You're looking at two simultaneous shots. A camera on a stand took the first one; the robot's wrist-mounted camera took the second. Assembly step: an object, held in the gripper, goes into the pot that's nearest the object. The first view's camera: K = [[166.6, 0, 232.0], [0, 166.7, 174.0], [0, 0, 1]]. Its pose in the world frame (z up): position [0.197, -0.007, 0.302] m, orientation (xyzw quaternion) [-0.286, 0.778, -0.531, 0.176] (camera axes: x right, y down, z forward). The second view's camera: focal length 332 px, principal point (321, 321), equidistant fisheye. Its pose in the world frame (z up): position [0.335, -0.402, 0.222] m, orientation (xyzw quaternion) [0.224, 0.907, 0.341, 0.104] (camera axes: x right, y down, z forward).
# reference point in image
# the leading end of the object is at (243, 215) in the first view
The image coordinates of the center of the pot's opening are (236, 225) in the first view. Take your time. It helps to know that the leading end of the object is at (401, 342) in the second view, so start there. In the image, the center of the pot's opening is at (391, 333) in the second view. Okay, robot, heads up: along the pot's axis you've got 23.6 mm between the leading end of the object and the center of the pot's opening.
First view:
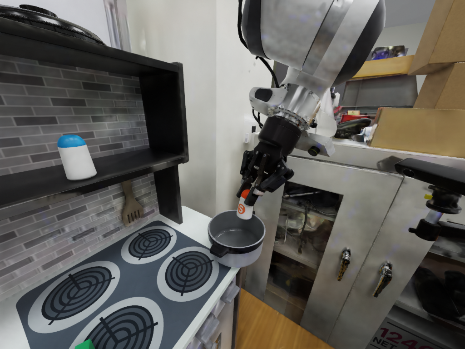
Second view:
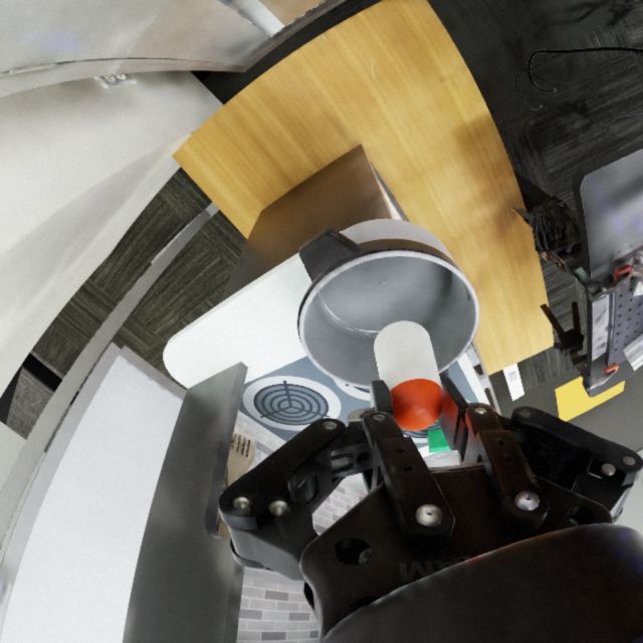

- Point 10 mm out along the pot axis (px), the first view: (237, 222)
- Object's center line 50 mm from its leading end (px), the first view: (248, 194)
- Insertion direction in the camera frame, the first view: [-0.03, 0.93, 0.37]
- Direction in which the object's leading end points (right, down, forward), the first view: [-0.15, 0.94, 0.30]
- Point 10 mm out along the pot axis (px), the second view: (393, 344)
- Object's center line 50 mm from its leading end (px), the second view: (415, 405)
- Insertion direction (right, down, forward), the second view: [0.04, -0.66, 0.75]
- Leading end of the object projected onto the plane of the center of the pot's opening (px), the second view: (396, 316)
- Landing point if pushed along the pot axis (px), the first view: (243, 224)
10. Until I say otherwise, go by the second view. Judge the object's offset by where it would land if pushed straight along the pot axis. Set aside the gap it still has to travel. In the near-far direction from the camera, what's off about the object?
It's too near the camera.
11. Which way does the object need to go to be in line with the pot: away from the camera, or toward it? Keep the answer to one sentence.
It needs to go away from the camera.
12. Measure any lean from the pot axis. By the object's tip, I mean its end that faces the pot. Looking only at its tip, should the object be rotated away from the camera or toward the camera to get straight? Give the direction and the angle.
Toward the camera, 8°
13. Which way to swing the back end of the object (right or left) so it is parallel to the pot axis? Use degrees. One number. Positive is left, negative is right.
1
